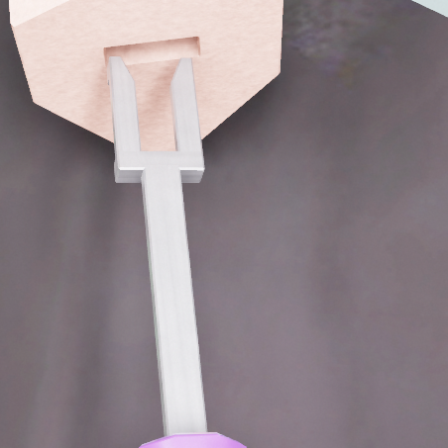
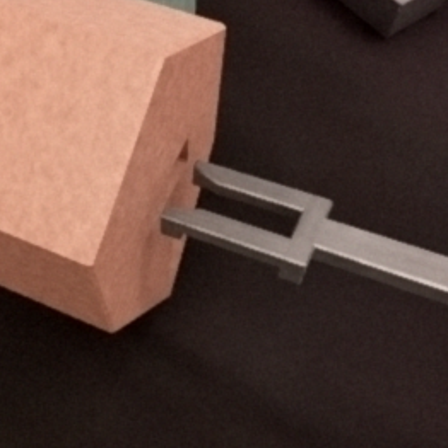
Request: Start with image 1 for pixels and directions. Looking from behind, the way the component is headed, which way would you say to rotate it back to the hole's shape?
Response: Counterclockwise.
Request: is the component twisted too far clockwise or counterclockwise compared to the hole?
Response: clockwise
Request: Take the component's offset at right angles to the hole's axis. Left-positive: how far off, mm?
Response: 1 mm
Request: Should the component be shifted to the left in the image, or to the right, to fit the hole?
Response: It should be shifted to the right.
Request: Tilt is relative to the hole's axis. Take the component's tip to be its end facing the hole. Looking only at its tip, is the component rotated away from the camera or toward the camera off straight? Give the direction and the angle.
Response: Away from the camera, 5°
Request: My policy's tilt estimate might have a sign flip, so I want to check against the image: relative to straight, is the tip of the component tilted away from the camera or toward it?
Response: The tip is tilted away from the camera.
